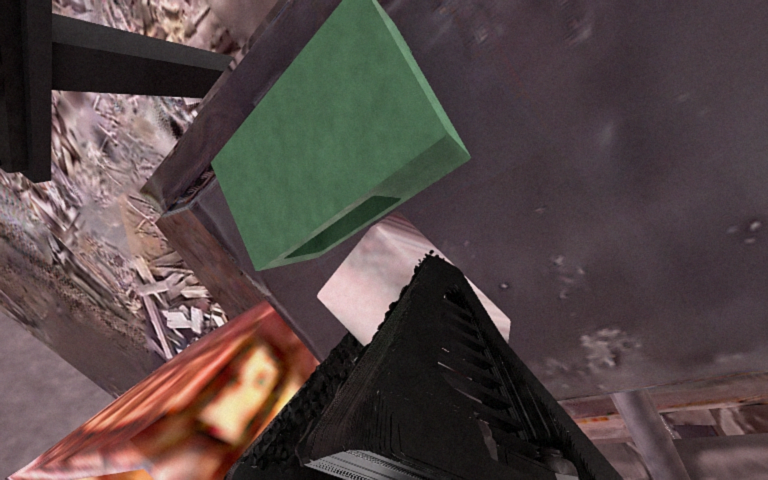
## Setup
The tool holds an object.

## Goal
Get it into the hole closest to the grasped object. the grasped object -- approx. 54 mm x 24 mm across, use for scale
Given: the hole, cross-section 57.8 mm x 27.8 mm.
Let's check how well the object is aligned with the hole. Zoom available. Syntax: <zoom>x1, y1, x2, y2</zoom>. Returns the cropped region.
<zoom>240, 120, 450, 330</zoom>
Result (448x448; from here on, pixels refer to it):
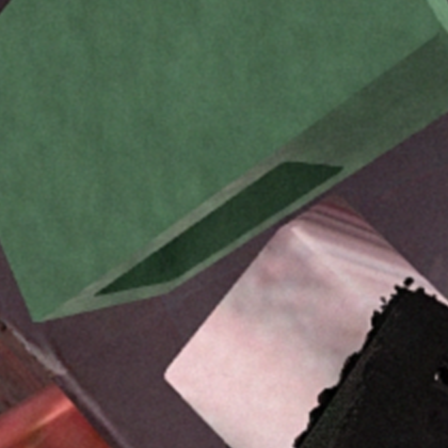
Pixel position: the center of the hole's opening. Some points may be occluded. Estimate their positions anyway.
(217, 232)
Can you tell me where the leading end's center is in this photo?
(243, 287)
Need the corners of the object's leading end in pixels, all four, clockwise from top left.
(279, 225), (336, 188), (219, 327), (158, 376)
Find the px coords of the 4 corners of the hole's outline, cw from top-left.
(90, 297), (284, 160), (347, 167), (173, 280)
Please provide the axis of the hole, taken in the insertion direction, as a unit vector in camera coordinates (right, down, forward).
[-0.44, -0.89, 0.14]
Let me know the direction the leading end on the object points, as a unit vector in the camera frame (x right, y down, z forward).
[-0.71, -0.70, 0.08]
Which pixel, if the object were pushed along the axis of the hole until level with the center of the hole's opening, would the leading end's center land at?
(217, 232)
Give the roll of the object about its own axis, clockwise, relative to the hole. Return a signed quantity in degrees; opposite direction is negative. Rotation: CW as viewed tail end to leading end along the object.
-11
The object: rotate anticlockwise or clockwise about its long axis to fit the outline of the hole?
clockwise
